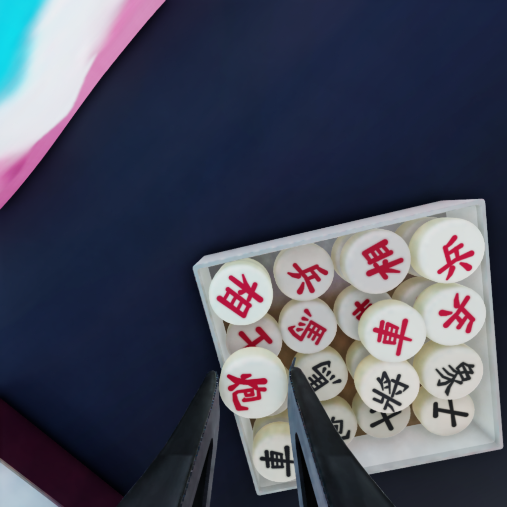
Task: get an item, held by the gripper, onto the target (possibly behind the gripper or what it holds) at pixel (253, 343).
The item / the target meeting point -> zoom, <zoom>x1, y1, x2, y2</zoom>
<zoom>190, 270, 350, 430</zoom>
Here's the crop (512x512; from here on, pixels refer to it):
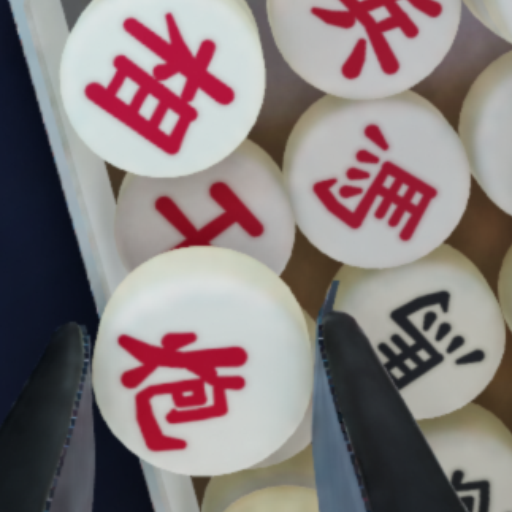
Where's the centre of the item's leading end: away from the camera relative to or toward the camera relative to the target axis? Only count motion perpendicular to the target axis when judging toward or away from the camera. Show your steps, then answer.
Leading end at [203, 335], target at [204, 235]
Gap along the axis ≈ 13.6 mm
Pushed straight on, it lands at [203, 275]
Its miss has a component of 39.7 px away from the camera
Scale that way ≈ 6.38 px/mm
Offset = 39.7 / 6.38 = 6.2 mm
So: away
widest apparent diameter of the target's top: 181 px
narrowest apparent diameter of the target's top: 164 px
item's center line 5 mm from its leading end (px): [202, 361]
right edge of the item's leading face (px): [305, 336]
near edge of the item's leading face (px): [203, 240]
